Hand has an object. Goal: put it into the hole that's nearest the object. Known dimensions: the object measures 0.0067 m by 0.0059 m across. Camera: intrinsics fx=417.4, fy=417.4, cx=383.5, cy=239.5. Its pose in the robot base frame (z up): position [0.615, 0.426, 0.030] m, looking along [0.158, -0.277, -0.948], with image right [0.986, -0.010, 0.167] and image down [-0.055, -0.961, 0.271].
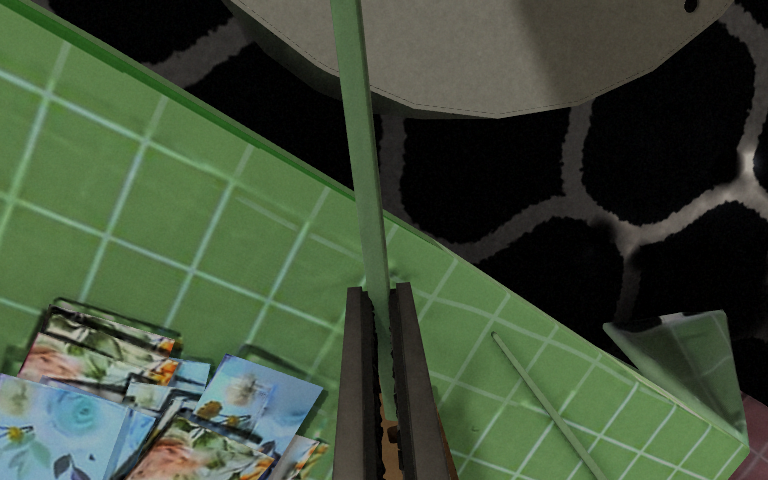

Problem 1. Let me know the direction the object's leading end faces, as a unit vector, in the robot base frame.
[0.13, -0.88, -0.46]
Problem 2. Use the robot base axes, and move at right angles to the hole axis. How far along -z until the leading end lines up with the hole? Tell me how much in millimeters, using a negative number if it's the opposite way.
2.3
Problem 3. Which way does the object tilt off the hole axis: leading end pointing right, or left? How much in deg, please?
1 deg right
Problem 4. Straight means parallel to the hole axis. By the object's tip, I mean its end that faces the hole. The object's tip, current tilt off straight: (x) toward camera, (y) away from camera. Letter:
x
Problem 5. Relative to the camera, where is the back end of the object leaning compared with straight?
Away from the camera
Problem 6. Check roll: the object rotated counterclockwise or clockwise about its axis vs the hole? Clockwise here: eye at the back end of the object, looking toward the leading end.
clockwise
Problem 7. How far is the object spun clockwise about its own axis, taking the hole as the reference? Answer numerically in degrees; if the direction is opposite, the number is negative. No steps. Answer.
20
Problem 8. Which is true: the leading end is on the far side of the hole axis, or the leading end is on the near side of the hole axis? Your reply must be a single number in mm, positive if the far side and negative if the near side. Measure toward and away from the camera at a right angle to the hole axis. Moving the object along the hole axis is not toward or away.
-2.8
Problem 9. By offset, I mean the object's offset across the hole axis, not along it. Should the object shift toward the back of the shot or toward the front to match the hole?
Toward the back
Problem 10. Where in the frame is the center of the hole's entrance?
(396, 434)
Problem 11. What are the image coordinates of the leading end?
(393, 414)
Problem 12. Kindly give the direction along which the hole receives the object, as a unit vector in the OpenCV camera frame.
[0.05, 0.69, 0.72]
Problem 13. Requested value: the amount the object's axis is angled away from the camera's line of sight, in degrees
23
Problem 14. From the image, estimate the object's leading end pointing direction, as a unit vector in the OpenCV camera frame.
[0.06, 0.71, 0.70]
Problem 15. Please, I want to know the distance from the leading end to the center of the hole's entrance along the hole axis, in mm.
31.2
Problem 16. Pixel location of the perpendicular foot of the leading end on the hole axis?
(394, 407)
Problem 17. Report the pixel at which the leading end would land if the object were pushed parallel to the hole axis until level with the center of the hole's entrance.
(395, 440)
